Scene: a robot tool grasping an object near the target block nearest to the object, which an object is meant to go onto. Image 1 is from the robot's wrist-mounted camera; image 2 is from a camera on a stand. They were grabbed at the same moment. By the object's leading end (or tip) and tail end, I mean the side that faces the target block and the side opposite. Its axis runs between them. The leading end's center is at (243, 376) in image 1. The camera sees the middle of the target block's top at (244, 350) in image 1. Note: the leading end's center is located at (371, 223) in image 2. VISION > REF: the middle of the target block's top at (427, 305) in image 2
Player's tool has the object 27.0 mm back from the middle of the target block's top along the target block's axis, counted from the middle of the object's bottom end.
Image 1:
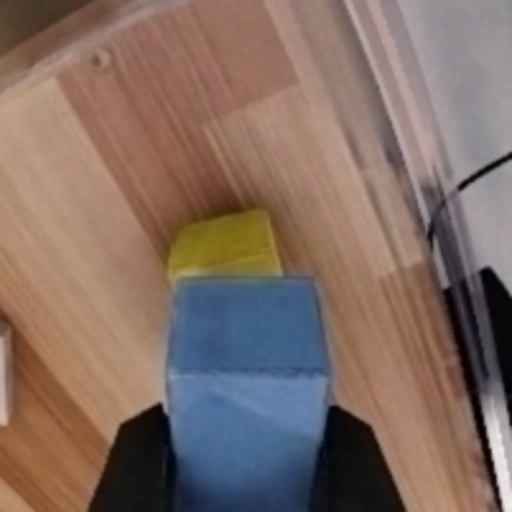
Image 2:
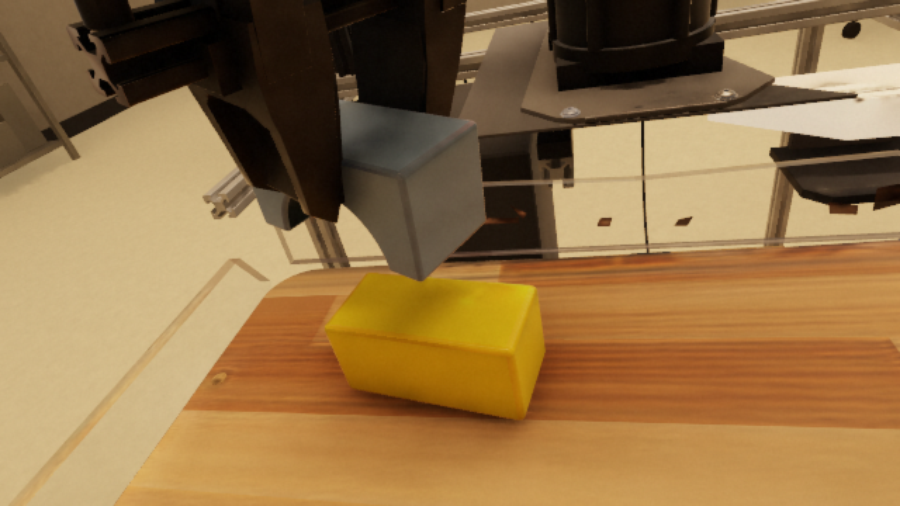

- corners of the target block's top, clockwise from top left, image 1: (164, 272), (271, 248), (311, 415), (222, 431)
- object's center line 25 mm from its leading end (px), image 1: (245, 460)
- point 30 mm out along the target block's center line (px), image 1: (246, 423)
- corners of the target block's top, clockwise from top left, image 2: (366, 269), (538, 283), (511, 353), (320, 327)
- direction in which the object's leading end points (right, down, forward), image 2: [0.12, 0.80, 0.59]
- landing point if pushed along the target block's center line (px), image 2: (395, 296)
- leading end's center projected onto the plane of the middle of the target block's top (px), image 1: (242, 314)
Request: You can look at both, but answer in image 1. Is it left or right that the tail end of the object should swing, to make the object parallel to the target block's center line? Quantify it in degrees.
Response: 0 degrees
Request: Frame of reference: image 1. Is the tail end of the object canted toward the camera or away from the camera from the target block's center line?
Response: away
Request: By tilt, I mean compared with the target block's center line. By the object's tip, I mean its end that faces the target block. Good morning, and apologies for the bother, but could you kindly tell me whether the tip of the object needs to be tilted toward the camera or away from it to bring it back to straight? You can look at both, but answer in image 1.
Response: Away
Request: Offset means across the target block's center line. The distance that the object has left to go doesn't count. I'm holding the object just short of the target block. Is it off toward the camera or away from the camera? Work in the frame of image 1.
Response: It's off toward the camera.
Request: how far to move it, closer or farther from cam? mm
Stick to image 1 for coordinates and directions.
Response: farther, 12.5 mm
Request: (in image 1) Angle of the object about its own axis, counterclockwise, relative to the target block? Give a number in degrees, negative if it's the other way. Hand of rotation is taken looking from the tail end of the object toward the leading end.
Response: -14
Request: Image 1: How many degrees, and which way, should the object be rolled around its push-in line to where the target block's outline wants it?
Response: 14° counterclockwise.
